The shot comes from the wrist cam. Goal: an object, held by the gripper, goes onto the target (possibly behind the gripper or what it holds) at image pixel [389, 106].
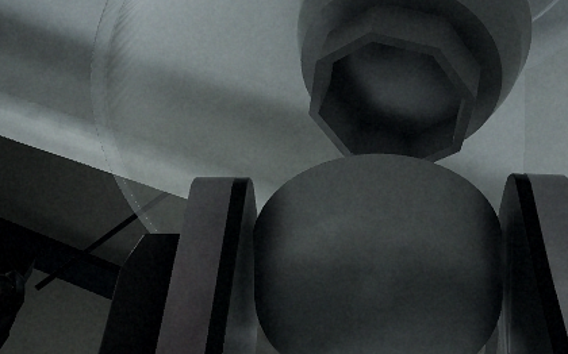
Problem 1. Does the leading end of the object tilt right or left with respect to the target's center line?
Left
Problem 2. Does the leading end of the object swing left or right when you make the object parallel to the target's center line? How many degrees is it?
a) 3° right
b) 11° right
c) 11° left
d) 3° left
b
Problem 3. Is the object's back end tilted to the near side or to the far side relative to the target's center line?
Near side
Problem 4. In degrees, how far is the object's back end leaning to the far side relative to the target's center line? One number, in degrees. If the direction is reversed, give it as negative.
-3
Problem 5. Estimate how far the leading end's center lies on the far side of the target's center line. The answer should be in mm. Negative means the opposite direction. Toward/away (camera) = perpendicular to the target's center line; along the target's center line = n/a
3
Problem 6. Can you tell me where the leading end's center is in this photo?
(376, 251)
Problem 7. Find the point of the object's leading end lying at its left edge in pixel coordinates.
(252, 234)
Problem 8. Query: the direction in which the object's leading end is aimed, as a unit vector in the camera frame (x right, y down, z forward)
[0.02, -0.64, 0.77]
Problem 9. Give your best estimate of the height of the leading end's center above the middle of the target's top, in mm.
26 mm
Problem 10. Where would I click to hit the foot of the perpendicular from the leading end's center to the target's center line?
(354, 228)
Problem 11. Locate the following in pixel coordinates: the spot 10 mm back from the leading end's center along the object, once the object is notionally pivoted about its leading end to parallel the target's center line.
(361, 312)
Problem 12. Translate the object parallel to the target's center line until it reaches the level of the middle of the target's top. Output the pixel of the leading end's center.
(407, 128)
